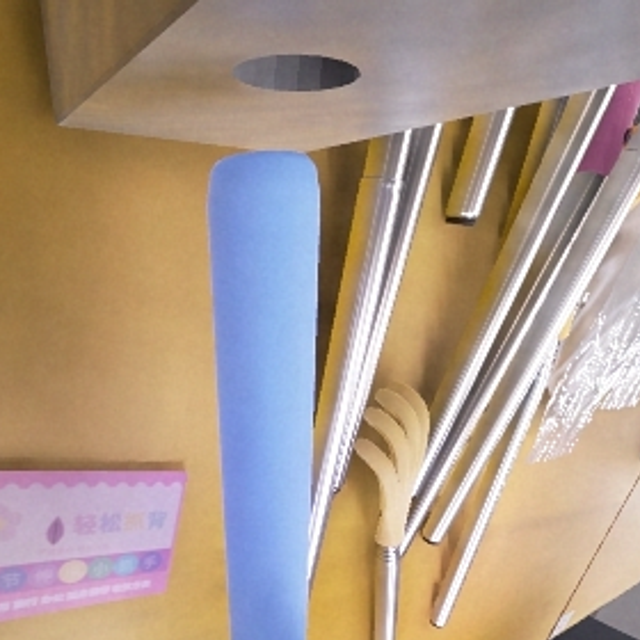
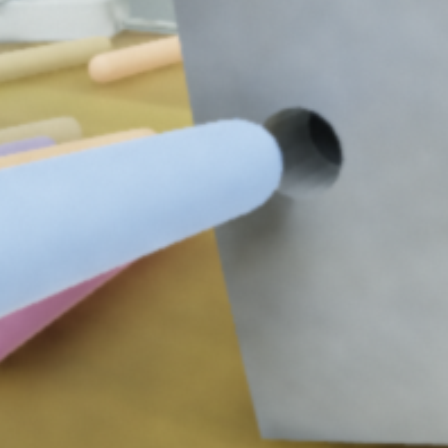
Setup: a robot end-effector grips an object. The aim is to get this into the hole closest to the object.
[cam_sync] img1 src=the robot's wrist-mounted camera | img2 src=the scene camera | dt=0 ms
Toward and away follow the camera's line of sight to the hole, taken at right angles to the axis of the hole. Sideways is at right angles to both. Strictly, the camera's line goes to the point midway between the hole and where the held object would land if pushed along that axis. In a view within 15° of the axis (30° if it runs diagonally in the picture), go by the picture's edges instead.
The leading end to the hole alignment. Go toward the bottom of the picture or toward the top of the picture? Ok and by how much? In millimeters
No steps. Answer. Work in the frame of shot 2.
down, 2.3 mm
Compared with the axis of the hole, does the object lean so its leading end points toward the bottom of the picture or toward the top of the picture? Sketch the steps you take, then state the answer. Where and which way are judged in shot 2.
Leading end at (246, 162)
30 mm back along its center line: (122, 201)
If it were straight, that would be at (120, 229)
The difference has a component of 23.8 px toward the top of the picture
At about 9.16 px/mm, that's 23.8 / 9.16 = 2.6 mm
Its tail end leans asin(2.6 / 30) = 5° that way, so its leading end points toward the bottom of the picture
So: down
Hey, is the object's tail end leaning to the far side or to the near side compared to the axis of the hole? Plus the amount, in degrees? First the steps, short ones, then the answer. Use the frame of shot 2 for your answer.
If it were straight, the object would be seen about 32° from end-on
It's seen about 28° from end-on
Its tail end leans 32 - 28 = 4° to the near side, so its leading end points to the far side
So: near side, 4°
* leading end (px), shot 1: (262, 162)
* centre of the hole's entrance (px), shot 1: (295, 74)
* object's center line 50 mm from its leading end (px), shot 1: (266, 559)
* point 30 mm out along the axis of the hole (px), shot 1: (273, 368)
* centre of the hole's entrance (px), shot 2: (298, 153)
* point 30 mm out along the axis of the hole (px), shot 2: (188, 215)
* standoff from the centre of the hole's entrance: 7.7 mm
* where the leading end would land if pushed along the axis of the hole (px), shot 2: (271, 149)
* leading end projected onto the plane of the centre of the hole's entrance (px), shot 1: (267, 66)
